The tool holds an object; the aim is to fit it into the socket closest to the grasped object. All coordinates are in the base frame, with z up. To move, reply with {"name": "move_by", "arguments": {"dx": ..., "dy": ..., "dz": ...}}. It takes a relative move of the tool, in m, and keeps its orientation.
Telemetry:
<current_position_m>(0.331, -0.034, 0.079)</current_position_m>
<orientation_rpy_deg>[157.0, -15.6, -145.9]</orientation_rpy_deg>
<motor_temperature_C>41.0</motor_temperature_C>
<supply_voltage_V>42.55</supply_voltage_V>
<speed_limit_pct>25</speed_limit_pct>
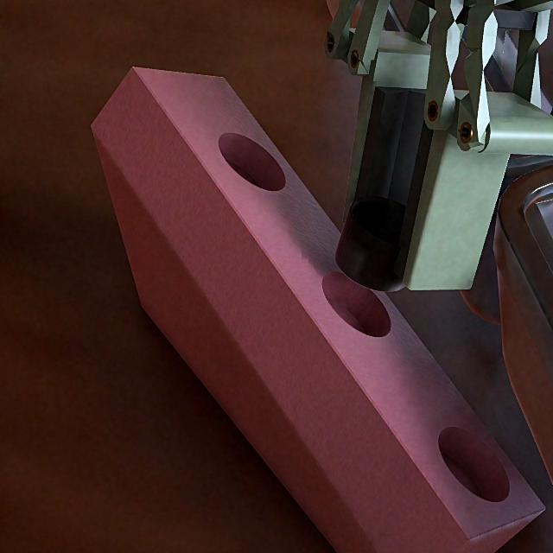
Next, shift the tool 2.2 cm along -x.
{"name": "move_by", "arguments": {"dx": -0.022, "dy": 0.000, "dz": 0.000}}
